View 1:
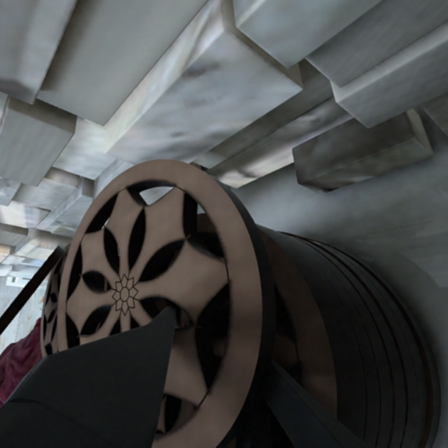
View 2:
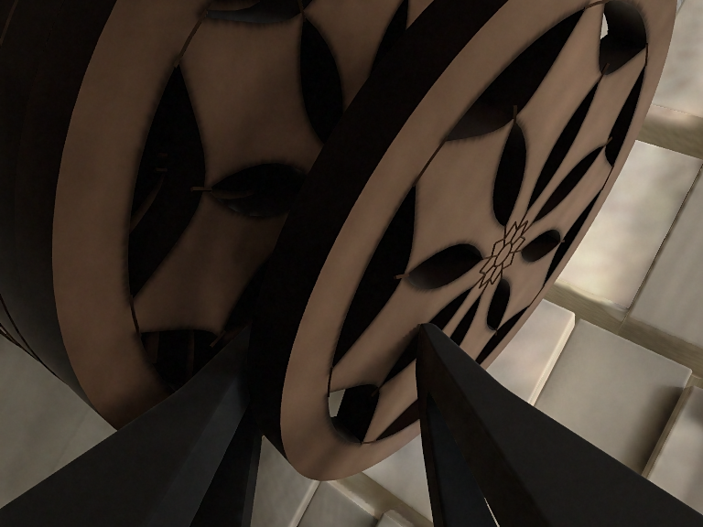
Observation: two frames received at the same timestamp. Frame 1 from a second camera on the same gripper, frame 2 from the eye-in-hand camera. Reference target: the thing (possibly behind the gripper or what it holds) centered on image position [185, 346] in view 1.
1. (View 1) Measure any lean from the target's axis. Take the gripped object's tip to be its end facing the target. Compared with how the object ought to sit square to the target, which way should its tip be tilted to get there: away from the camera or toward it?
Toward it

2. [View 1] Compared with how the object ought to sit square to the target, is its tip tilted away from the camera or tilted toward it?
Away from the camera

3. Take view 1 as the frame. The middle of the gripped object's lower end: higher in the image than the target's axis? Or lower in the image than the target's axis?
higher

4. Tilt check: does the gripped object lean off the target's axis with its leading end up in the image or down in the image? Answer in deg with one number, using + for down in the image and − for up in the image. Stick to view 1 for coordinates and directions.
-2

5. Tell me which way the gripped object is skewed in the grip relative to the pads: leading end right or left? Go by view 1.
right

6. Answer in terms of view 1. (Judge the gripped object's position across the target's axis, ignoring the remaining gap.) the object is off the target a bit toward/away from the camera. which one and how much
away, 8.2 mm

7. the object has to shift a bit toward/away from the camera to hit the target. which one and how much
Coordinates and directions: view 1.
toward, 8.2 mm
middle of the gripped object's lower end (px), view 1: [139, 295]
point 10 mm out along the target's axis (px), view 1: [169, 345]
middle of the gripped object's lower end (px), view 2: [470, 234]
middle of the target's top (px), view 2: [347, 190]
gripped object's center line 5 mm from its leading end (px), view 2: [487, 244]
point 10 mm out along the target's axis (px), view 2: [383, 206]
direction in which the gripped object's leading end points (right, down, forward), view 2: [-0.70, -0.52, 0.49]
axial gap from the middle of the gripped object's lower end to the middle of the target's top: 23.8 mm
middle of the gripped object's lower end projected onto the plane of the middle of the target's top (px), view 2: [391, 200]
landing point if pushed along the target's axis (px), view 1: [176, 300]

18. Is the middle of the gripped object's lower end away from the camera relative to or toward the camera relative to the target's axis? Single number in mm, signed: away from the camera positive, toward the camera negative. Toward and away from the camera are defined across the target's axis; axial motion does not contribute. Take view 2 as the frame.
23.4
